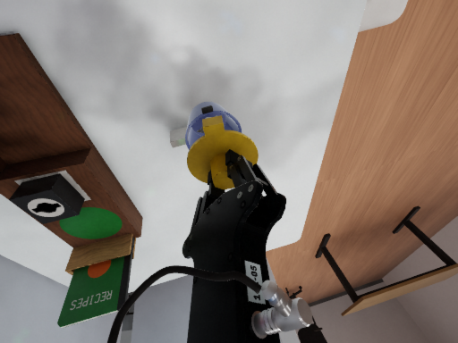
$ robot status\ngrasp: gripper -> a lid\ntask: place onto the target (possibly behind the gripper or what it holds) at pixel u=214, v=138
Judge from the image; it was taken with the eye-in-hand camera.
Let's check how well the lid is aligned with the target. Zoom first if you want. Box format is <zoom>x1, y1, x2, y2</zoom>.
<zoom>120, 60, 290, 230</zoom>
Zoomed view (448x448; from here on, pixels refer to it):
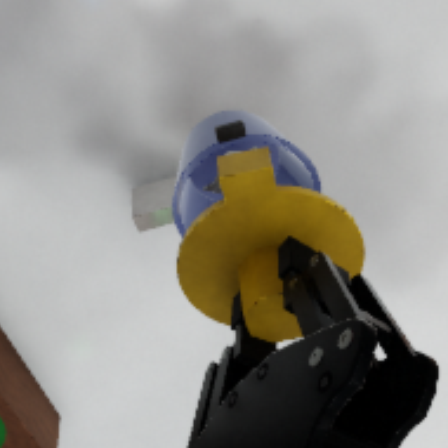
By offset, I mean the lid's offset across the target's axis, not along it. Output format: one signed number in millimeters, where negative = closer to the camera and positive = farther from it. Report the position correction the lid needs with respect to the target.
6
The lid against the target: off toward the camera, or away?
toward the camera
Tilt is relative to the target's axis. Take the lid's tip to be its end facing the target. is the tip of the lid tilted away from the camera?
no
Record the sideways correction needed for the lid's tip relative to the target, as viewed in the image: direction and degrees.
Left, 7°
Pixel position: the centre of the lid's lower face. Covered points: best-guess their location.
(269, 248)
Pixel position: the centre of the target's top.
(249, 206)
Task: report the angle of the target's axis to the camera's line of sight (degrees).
33 degrees
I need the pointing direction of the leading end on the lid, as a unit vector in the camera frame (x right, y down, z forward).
[-0.14, -0.72, 0.68]
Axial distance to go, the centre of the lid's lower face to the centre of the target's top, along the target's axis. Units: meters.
0.041 m
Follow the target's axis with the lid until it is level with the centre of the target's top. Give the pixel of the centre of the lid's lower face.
(249, 193)
